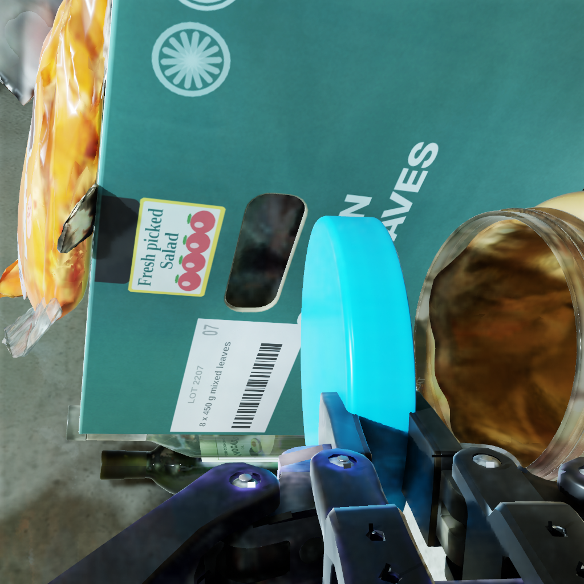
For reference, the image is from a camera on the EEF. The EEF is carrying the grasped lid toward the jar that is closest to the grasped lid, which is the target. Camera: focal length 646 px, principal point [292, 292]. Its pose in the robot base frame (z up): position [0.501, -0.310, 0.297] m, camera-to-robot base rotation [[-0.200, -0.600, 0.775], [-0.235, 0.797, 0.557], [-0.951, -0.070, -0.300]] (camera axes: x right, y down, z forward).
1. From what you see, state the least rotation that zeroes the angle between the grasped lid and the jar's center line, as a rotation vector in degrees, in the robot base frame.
[11, -6, 0]
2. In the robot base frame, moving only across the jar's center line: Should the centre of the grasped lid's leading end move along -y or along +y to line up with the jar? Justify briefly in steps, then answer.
Move toward the bottom of the picture ≈ -9.8 mm, along [-0.66, 0.75, 0.00]
Move to the far side ≈ -7.2 mm, along [0.75, 0.66, 0.00]
y: -9.8 × 0.75 + -7.2 × 0.66 = -12.1 mm
Answer: -y
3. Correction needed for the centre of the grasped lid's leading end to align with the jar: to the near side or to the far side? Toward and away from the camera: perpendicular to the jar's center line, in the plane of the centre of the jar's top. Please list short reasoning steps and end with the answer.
Leading end at [370, 371], jar at [479, 344]
Gap along the axis ≈ 33.5 mm
Pushed straight on, it lands at [466, 374]
Its miss has a component of 12.9 px to the far side
Scale that way ≈ 1.8 px/mm
Offset = 12.9 / 1.8 = 7.2 mm
Answer: near side
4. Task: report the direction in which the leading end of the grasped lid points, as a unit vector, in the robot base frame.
[-0.11, -0.18, -0.98]
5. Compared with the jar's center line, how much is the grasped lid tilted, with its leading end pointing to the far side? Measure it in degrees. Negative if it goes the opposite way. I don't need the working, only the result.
-12
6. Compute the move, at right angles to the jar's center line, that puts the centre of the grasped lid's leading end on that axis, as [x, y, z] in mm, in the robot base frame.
[1.1, -12.1, 0.0]
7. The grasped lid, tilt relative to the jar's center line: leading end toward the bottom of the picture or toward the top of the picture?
up
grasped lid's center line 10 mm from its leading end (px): [338, 372]
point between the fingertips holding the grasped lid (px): [369, 427]
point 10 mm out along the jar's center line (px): [451, 342]
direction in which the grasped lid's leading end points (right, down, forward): [0.99, -0.01, 0.10]
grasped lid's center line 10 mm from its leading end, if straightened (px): [340, 370]
